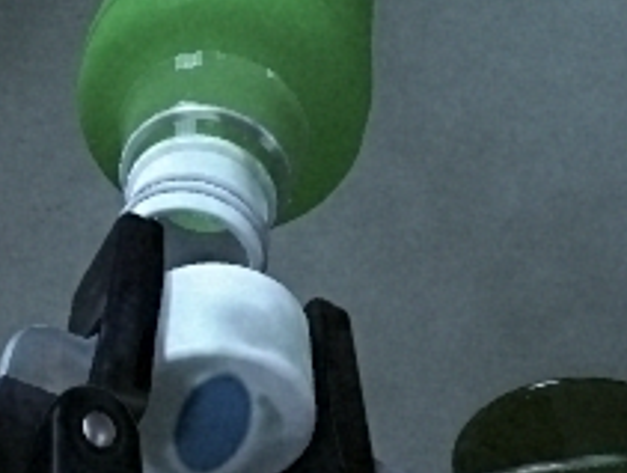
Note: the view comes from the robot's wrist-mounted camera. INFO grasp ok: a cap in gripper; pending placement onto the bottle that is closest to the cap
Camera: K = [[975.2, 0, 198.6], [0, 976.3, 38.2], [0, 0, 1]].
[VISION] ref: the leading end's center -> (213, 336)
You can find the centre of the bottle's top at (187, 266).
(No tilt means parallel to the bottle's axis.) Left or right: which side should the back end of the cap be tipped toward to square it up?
Left
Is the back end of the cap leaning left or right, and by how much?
Right, 6°
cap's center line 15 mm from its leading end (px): (212, 414)
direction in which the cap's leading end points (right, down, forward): [0.02, -0.47, 0.88]
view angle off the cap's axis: 45°
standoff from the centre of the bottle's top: 16.7 mm
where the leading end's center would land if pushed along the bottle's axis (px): (223, 265)
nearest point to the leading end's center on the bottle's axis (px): (173, 337)
